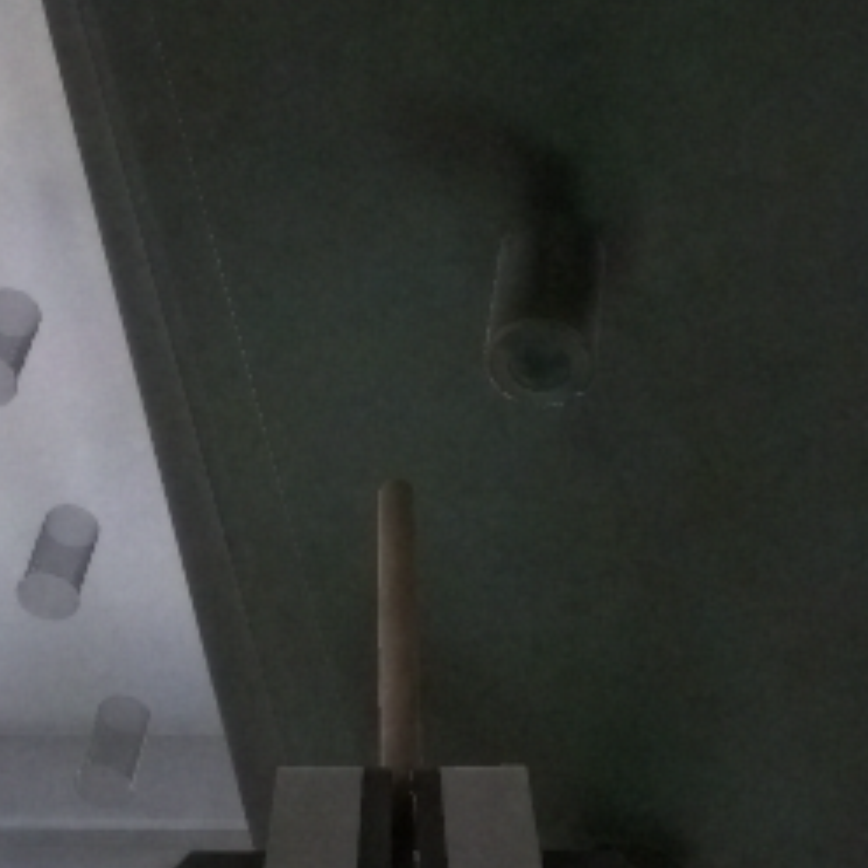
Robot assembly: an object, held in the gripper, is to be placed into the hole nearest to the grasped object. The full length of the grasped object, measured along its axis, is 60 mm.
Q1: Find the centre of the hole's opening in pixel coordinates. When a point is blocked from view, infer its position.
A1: (539, 366)
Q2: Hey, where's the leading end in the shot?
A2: (396, 490)
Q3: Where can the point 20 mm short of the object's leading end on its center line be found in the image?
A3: (399, 698)
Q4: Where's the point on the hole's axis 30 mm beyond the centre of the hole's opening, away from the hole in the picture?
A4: (505, 661)
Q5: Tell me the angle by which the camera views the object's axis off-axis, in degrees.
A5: 40.6
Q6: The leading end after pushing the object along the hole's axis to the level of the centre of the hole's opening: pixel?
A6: (413, 397)
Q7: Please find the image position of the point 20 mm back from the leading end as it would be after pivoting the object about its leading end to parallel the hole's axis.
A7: (359, 696)
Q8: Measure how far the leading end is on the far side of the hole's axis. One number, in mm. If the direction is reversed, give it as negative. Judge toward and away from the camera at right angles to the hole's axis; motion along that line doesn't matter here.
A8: 4.6
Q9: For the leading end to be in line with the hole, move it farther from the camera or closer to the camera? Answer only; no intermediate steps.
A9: closer
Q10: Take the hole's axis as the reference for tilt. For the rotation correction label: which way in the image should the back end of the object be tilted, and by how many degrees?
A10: Left, 7.3°
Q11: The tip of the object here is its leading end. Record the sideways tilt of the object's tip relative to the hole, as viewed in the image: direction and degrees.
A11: Left, 7.3°
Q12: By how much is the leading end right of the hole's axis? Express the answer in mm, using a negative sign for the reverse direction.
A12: -8.6
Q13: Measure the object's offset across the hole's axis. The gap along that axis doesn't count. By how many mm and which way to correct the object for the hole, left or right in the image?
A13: 8.6 mm right
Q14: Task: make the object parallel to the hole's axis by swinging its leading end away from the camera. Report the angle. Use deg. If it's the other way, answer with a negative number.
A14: -0.7
